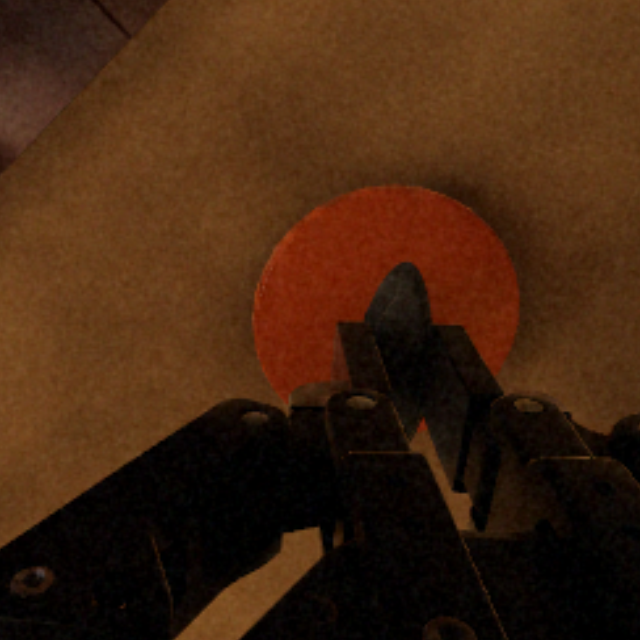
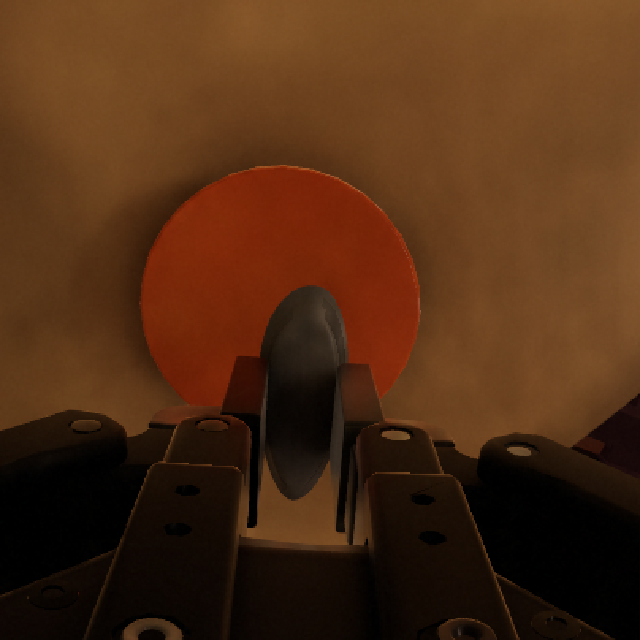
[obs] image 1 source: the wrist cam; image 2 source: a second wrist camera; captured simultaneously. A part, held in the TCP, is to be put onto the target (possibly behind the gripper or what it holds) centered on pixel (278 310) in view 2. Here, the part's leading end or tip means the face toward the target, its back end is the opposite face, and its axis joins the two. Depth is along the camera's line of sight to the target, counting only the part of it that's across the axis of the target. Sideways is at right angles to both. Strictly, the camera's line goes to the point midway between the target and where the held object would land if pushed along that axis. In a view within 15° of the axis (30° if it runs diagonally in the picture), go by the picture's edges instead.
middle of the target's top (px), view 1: [386, 325]
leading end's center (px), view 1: [390, 368]
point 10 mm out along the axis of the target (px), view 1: [392, 338]
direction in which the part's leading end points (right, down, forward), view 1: [0.02, -0.43, 0.90]
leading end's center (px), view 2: [301, 399]
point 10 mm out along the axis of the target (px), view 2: [276, 319]
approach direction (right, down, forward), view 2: [-0.01, -0.20, 0.98]
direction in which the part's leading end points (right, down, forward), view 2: [-0.02, -0.22, 0.97]
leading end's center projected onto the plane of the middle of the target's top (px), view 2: [305, 337]
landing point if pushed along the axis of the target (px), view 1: [361, 301]
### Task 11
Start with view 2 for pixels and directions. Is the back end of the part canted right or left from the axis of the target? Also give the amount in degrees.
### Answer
right, 1 degree
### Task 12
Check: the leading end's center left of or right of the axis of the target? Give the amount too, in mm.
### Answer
right, 8 mm
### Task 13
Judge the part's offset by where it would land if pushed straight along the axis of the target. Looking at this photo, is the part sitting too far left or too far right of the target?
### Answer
It's sitting too far right.
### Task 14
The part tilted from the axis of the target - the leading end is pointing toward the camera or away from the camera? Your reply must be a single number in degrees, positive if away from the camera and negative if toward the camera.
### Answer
-1
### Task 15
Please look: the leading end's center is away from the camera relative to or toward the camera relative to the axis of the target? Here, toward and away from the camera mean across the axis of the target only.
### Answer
away
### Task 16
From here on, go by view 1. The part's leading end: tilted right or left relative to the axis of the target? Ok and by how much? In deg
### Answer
0 degrees
